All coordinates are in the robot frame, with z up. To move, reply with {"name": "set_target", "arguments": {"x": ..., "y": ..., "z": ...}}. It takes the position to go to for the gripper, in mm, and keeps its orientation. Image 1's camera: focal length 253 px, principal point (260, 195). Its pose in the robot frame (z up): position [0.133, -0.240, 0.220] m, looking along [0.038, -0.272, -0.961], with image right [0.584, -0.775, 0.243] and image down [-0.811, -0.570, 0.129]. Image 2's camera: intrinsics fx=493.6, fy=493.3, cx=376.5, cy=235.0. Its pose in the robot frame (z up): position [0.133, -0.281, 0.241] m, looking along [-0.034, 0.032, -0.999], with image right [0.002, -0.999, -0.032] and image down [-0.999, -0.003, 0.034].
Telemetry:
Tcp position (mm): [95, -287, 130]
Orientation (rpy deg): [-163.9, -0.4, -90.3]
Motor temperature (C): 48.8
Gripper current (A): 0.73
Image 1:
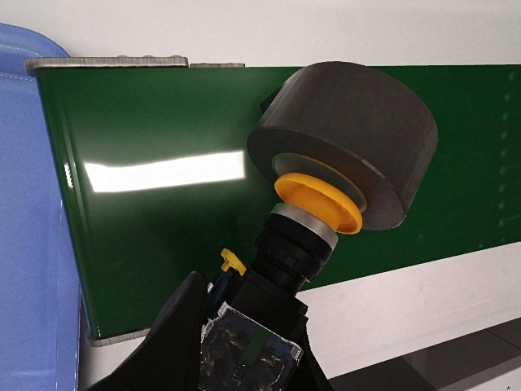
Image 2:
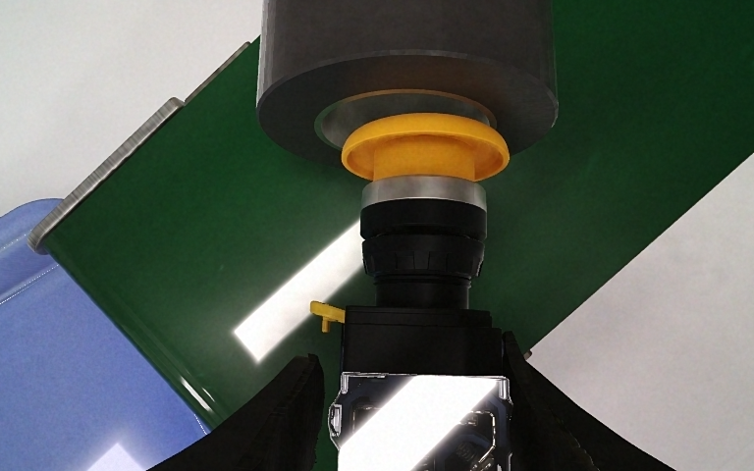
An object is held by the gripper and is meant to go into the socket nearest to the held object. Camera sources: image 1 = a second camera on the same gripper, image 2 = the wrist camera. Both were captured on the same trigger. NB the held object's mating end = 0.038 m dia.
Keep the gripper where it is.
{"name": "set_target", "arguments": {"x": 95, "y": -287, "z": 130}}
